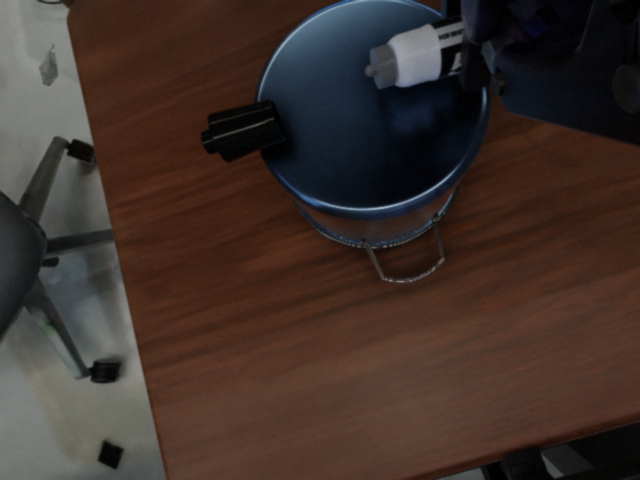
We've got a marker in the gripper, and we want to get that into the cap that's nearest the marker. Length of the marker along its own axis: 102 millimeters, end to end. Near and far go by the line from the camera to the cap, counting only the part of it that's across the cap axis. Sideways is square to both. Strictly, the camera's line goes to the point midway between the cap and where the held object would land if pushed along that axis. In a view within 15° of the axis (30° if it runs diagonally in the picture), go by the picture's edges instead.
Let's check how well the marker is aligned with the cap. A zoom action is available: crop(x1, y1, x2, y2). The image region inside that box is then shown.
crop(180, 0, 510, 330)
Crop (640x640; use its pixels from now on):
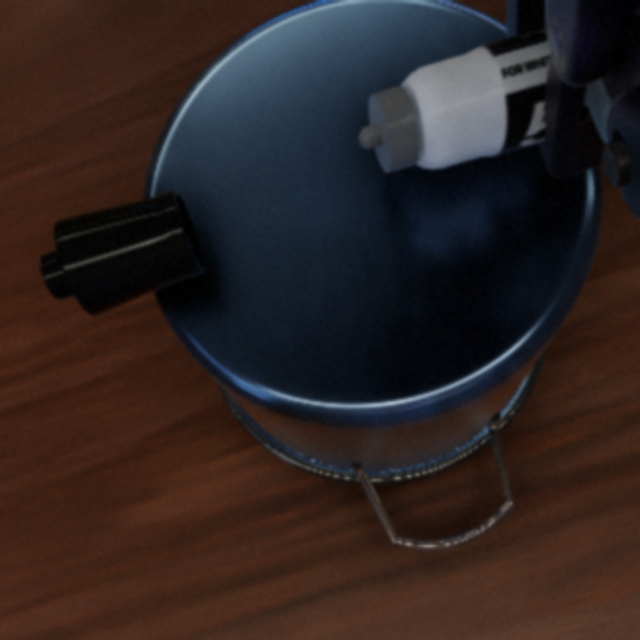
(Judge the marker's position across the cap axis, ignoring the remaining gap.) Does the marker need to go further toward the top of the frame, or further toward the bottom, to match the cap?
Further toward the bottom
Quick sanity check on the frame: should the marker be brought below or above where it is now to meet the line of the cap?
Below
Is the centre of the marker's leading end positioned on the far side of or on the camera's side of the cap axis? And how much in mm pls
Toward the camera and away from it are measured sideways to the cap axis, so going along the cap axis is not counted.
Hard to tell from this view: probably between 14.0 mm to the camera's side and 1.0 mm to the camera's side. A closer look or another angle would help.
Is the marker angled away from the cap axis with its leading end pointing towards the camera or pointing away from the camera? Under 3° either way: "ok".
Towards
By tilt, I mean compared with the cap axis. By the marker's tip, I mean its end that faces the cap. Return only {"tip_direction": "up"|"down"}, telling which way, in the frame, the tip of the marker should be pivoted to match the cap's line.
{"tip_direction": "down"}
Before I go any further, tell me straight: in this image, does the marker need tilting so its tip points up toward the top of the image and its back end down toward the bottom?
No
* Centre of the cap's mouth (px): (190, 231)
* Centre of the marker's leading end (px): (358, 140)
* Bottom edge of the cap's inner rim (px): (202, 269)
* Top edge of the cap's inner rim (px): (177, 192)
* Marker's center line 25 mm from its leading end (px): (498, 99)
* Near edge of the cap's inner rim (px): (185, 234)
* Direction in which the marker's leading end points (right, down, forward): [-0.96, 0.27, 0.03]
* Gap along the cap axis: 33.6 mm
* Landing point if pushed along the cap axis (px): (177, 202)
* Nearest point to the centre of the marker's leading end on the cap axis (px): (364, 173)
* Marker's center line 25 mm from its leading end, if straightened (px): (501, 92)
